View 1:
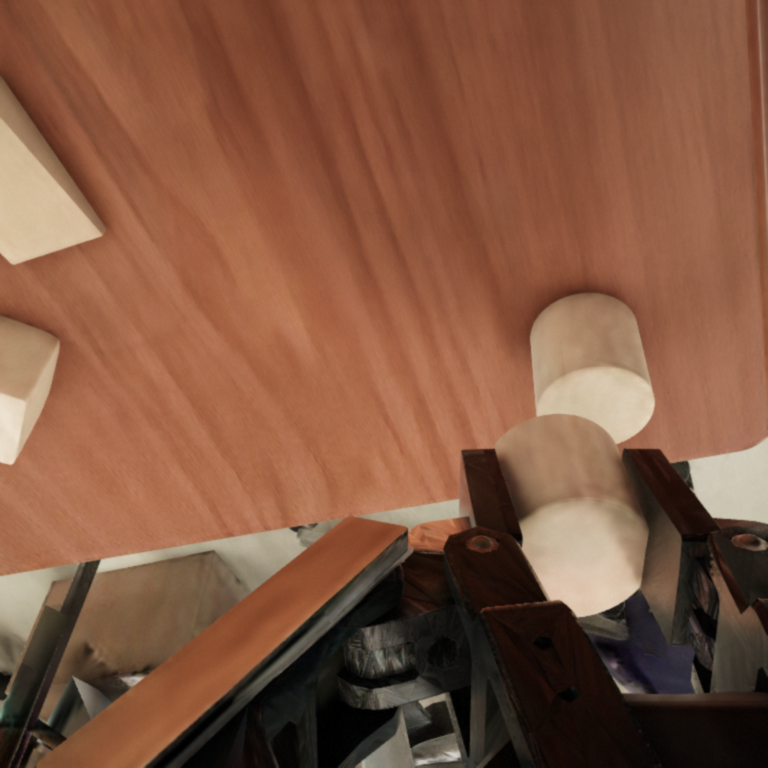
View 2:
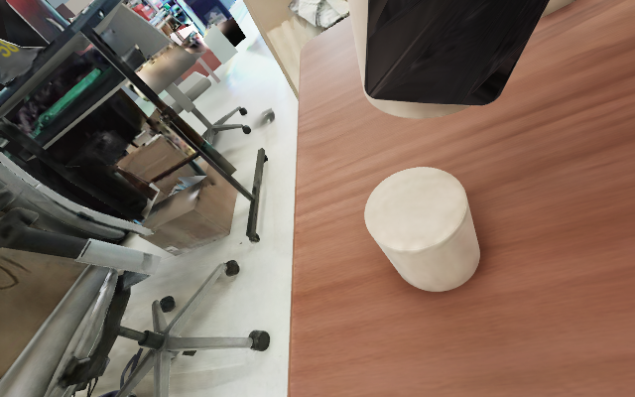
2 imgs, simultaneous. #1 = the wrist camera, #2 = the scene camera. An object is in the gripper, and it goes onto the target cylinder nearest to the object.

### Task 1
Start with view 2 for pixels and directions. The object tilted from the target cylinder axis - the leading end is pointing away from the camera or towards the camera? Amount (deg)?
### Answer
Away, 7°

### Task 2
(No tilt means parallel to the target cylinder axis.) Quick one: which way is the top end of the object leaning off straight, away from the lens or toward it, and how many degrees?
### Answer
Toward the lens, 7°

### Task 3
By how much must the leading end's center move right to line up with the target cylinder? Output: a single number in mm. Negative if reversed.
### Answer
-13.6

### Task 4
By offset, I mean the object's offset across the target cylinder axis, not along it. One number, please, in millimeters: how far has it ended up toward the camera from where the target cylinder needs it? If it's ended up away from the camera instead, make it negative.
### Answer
-11.1 mm

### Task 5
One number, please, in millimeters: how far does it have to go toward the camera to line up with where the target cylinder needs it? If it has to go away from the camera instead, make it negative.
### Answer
+11.1 mm
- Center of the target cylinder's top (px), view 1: x=594, y=410
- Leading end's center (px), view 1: x=551, y=469
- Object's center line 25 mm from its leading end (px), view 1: x=574, y=546
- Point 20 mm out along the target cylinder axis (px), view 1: x=605, y=471
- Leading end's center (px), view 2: x=427, y=74
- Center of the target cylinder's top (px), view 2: x=410, y=204
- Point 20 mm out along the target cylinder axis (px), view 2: x=388, y=156
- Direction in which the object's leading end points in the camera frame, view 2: [0.28, 0.54, 0.79]
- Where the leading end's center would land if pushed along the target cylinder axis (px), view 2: x=449, y=161
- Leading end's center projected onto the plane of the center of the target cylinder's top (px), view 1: x=541, y=378

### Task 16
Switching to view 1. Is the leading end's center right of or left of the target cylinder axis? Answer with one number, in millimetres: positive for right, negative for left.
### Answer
-11.5

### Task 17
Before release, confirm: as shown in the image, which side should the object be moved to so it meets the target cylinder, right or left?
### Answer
Right

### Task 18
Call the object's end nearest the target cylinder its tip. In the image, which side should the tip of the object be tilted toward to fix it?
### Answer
Right
